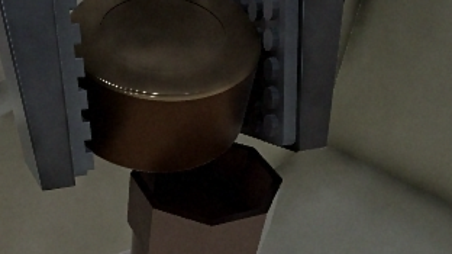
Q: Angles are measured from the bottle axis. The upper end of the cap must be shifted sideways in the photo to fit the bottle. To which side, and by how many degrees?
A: Left, 2°
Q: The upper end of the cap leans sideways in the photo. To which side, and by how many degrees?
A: Right, 2°
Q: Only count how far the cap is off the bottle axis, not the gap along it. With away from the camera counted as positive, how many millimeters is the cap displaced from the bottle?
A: 10 mm
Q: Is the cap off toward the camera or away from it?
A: away
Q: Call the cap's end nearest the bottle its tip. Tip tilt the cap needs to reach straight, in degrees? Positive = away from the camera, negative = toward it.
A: -8°
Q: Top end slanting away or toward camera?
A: toward
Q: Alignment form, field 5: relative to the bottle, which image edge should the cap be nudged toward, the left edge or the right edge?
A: Right edge
